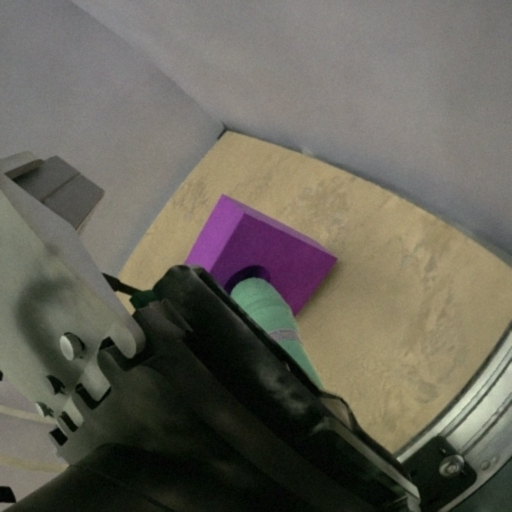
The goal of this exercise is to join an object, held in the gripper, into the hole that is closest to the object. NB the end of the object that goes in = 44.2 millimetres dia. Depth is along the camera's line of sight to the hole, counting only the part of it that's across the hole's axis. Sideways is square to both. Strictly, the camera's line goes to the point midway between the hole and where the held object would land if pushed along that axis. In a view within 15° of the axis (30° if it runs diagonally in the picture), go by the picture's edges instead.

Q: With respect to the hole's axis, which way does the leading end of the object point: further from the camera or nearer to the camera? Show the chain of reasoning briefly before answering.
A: Leading end at x=249, y=292
30 mm back along its center line: x=260, y=316
If it were straight, that would be at x=267, y=316
The difference has a component of 3.4 px nearer to the camera
At about 0.67 px/mm, that's 3.4 / 0.67 = 5.1 mm
Its tail end leans asin(5.1 / 30) = 10° that way, so its leading end points further from the camera
Answer: further
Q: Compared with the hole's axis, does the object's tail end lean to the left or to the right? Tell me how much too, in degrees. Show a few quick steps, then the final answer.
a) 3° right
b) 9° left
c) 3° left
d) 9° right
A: Leading end at x=249, y=292
30 mm back along its center line: x=260, y=316
If it were straight, that would be at x=267, y=316
The difference has a component of 5.9 px to the left
At about 1.28 px/mm, that's 5.9 / 1.28 = 4.6 mm
Its tail end leans asin(4.6 / 30) = 9° that way, so its leading end points to the right
Answer: b
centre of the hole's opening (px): x=247, y=287
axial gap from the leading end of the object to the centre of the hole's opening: 6.2 mm
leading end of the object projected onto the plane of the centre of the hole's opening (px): x=246, y=288
